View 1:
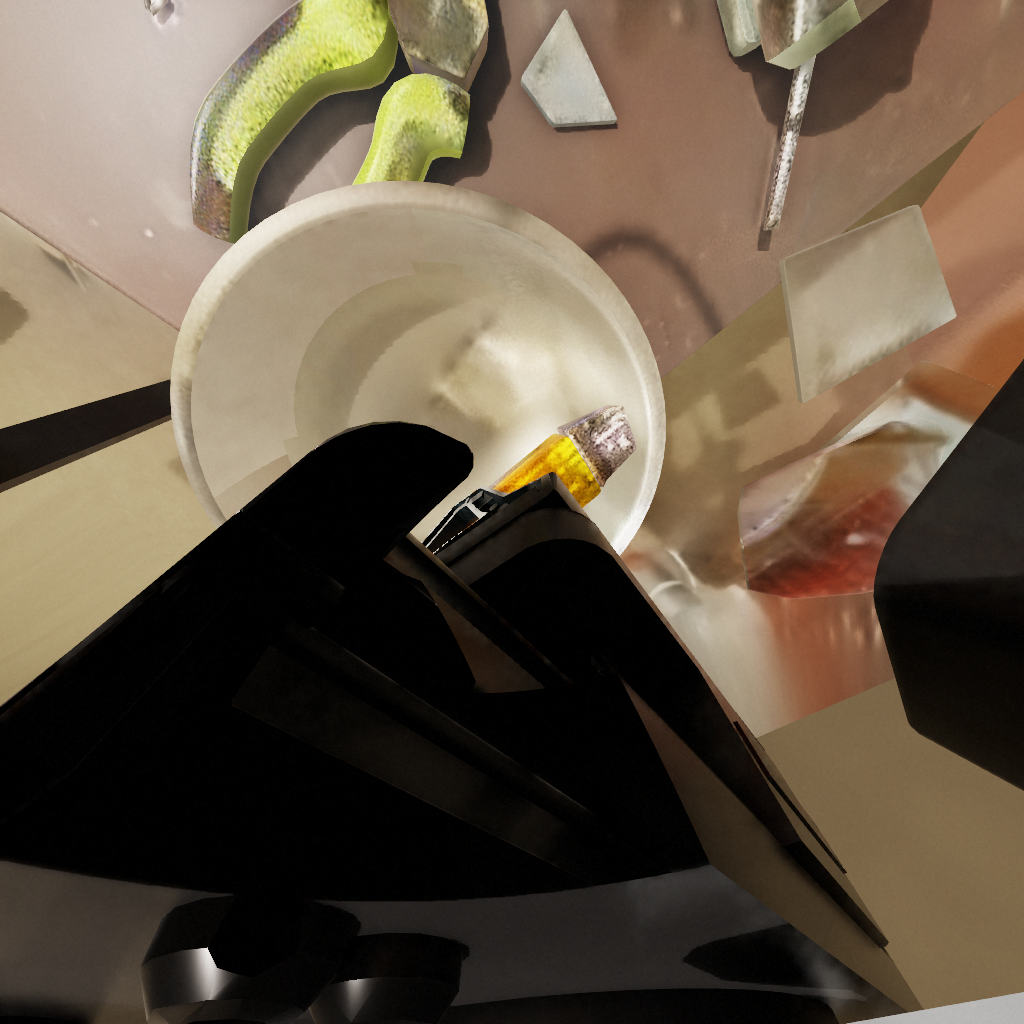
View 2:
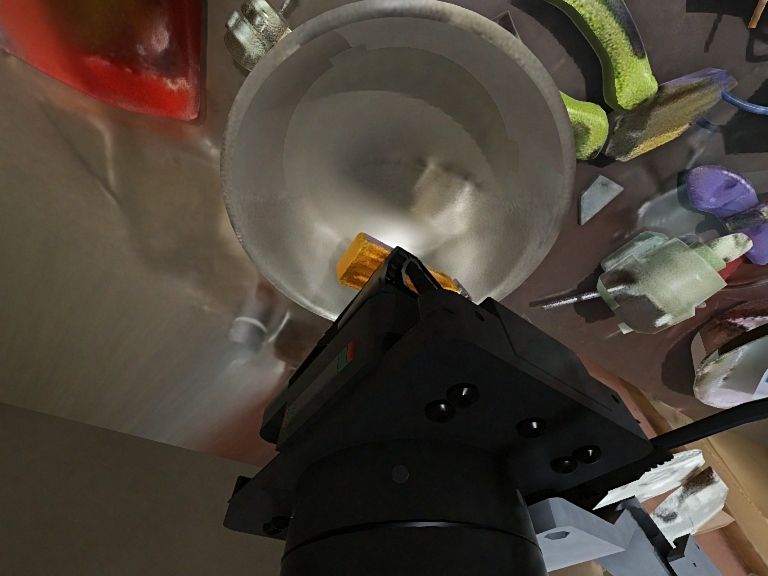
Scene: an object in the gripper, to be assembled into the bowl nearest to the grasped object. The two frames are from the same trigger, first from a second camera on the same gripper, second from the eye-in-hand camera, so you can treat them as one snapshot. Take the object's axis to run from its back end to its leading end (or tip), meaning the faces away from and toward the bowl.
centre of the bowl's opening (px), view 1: [443, 485]
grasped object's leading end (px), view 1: [526, 496]
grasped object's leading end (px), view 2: [411, 279]
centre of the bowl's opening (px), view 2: [394, 220]
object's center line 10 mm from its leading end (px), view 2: [416, 291]
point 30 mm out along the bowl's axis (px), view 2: [394, 254]
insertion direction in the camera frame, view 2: [0.03, -0.65, 0.76]
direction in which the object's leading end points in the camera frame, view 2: [-0.23, -0.66, 0.72]
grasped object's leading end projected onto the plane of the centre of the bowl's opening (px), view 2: [410, 265]
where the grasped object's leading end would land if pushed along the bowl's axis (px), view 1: [522, 481]
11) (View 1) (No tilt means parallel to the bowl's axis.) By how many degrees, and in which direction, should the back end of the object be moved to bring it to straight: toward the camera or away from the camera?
14°, away from the camera
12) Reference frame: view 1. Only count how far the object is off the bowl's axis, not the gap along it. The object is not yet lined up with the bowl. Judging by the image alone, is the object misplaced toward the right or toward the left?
Toward the right
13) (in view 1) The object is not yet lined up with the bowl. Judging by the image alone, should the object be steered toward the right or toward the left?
Toward the left
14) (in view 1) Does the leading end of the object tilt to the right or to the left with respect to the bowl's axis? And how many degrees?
left, 6 deg
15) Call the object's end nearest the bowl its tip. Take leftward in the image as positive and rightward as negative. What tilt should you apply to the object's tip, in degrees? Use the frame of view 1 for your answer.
-6°
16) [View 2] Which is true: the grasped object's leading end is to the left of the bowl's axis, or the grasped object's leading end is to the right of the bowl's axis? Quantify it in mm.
right, 7.8 mm
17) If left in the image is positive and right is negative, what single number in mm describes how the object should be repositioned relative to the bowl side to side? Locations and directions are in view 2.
+7.8 mm
